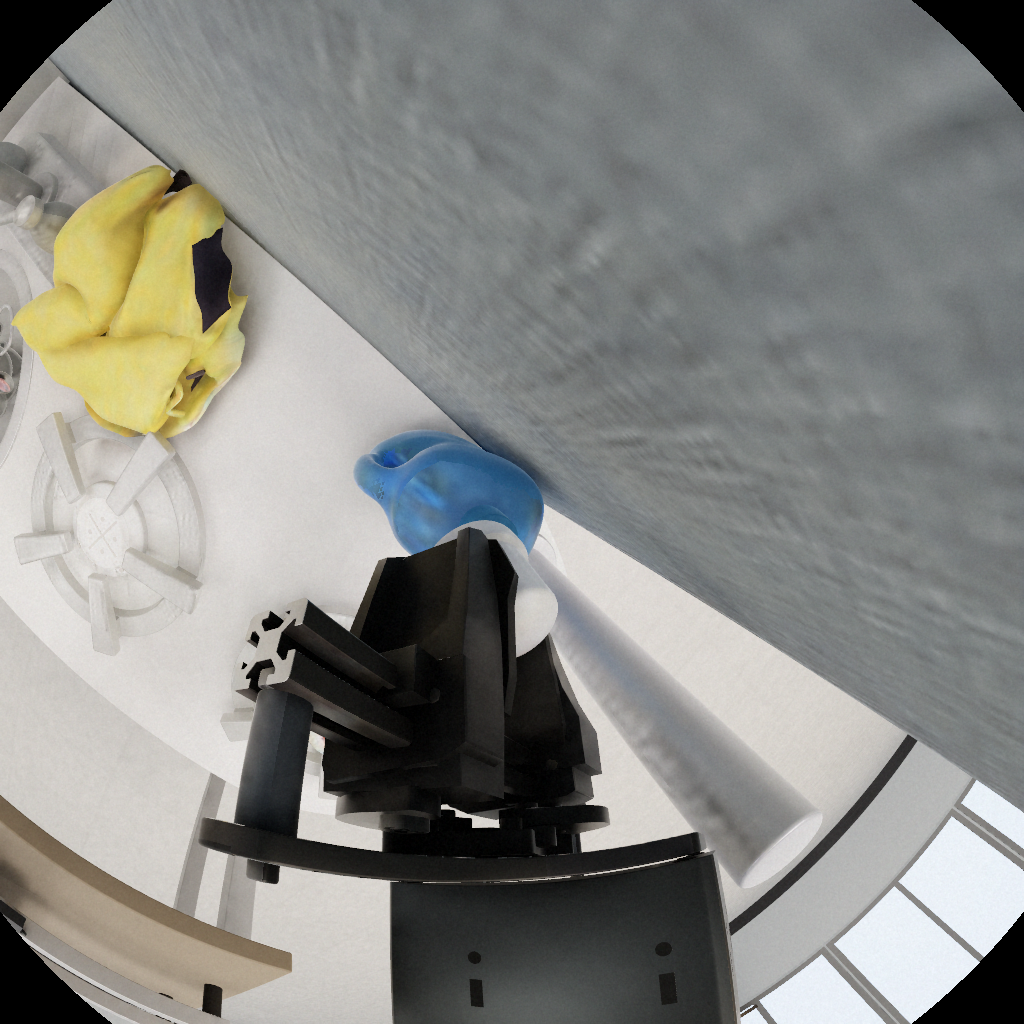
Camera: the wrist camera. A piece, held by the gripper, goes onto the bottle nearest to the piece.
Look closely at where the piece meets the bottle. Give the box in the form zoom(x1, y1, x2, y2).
zoom(400, 460, 590, 650)
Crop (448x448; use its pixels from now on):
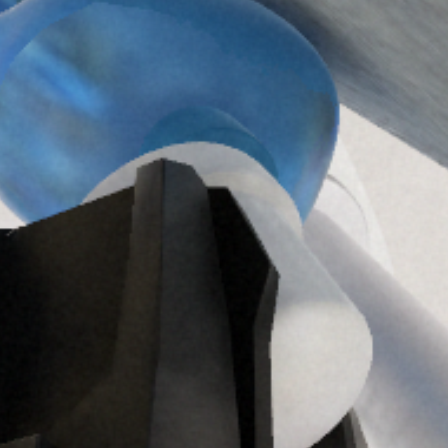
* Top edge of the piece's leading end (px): (181, 140)
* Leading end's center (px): (169, 248)
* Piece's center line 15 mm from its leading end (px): (236, 337)
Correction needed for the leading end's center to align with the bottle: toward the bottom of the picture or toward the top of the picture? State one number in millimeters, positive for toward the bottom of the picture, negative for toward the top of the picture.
-0.2
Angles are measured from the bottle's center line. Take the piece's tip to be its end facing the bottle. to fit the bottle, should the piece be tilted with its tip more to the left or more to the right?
right
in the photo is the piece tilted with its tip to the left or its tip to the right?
left
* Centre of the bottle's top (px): (218, 191)
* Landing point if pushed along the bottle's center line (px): (140, 199)
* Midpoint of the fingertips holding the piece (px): (177, 283)
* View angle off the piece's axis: 43°
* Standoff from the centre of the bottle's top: 17.1 mm
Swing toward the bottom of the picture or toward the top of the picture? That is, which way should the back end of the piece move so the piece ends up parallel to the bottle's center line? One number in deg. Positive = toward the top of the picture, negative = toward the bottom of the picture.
16
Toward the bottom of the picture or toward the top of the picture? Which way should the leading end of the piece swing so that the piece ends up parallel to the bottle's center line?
Down
